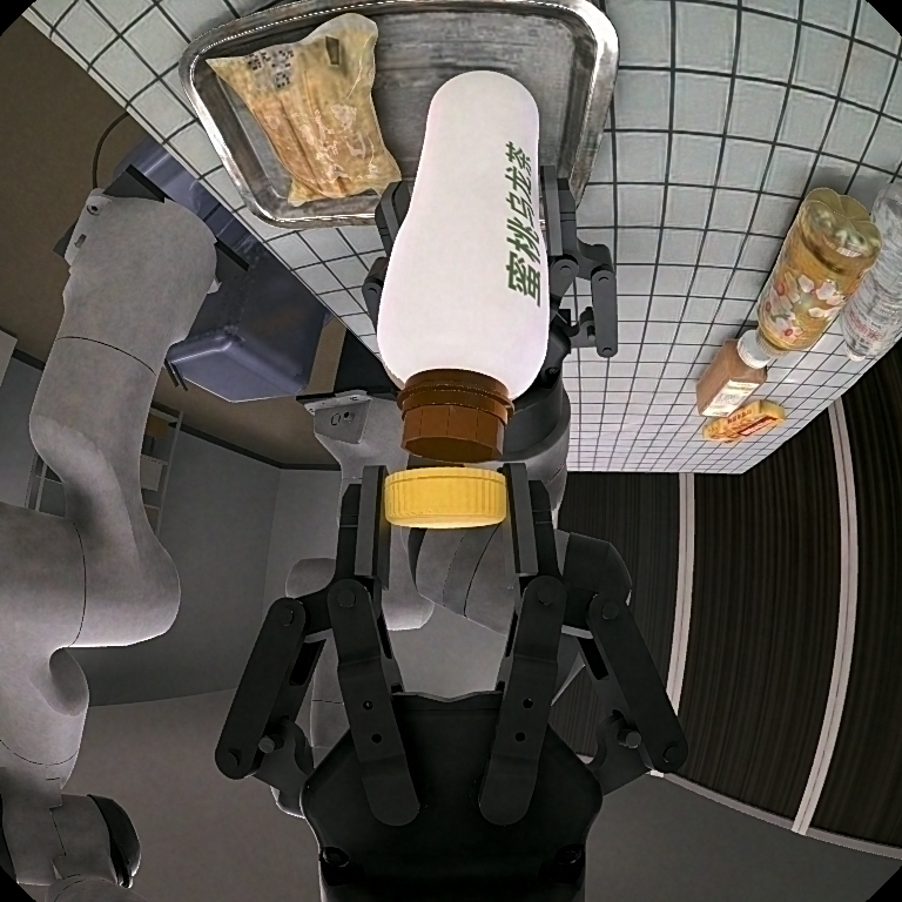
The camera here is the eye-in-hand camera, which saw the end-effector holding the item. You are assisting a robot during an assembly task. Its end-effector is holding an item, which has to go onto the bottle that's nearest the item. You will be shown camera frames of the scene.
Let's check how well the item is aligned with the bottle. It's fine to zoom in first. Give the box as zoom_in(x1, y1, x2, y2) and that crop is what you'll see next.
zoom_in(370, 380, 560, 570)
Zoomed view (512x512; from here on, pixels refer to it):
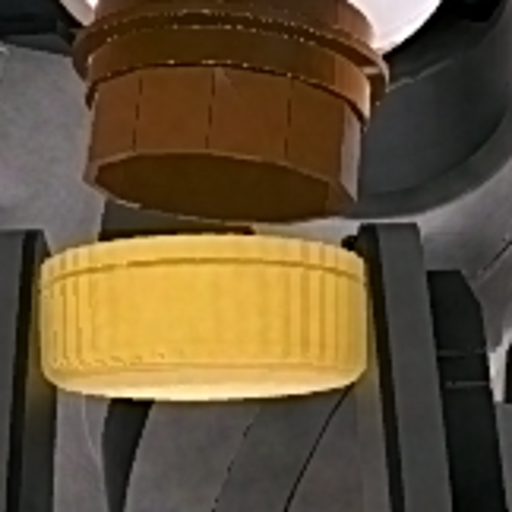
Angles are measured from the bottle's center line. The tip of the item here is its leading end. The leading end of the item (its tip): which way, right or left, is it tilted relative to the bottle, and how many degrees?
Left, 6.4°
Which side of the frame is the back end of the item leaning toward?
Right
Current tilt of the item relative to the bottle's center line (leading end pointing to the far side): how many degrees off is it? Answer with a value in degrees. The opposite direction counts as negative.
+1.1
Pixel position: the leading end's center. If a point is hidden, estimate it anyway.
(202, 271)
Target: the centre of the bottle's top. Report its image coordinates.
(217, 191)
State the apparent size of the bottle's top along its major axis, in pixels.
273
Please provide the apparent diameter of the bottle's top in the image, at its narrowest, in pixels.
70
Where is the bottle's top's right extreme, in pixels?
(353, 205)
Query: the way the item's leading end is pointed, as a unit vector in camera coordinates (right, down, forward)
[-0.02, -0.96, 0.27]
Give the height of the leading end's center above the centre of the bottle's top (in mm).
10.1
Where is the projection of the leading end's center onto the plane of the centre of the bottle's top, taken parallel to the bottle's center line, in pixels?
(211, 190)
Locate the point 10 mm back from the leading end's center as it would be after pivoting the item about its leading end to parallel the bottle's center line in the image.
(194, 353)
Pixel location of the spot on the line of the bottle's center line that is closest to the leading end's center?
(209, 272)
